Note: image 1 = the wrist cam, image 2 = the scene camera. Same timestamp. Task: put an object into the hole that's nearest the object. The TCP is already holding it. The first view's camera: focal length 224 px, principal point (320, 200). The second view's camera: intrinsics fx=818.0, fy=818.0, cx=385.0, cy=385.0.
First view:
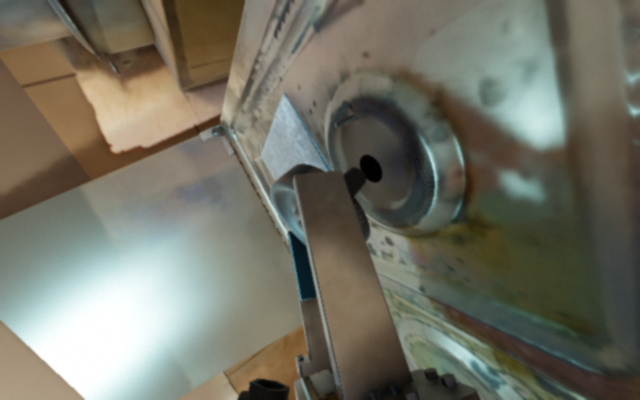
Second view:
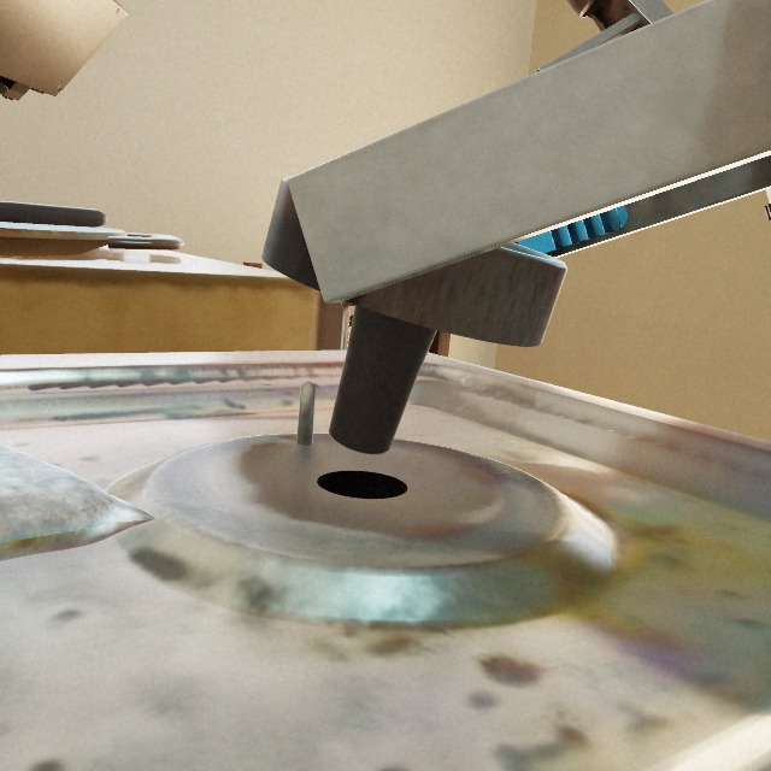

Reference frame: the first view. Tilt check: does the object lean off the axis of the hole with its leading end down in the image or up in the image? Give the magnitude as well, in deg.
11 degrees up
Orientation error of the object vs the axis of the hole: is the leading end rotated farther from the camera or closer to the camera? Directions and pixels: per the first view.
Farther
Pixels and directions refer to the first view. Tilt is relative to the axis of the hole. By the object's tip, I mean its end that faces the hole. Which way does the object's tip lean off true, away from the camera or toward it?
Away
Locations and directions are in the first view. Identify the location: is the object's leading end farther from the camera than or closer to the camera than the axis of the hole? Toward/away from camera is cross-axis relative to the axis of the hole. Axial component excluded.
Farther
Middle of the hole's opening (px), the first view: (370, 168)
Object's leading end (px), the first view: (358, 175)
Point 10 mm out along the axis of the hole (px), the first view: (360, 175)
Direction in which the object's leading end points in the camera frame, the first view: [0.64, -0.62, 0.45]
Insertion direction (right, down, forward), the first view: [0.79, -0.48, 0.39]
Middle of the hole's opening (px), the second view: (362, 484)
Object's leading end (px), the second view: (358, 442)
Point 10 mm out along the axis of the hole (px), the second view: (366, 442)
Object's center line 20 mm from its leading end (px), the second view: (383, 360)
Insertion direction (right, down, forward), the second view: [-0.09, 0.98, 0.18]
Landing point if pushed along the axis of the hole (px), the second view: (354, 485)
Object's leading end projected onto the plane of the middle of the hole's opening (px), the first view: (368, 169)
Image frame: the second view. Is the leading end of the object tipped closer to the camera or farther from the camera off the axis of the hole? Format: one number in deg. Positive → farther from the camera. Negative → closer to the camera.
4
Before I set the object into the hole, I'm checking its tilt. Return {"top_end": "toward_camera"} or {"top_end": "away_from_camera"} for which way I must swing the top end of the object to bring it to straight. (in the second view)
{"top_end": "away_from_camera"}
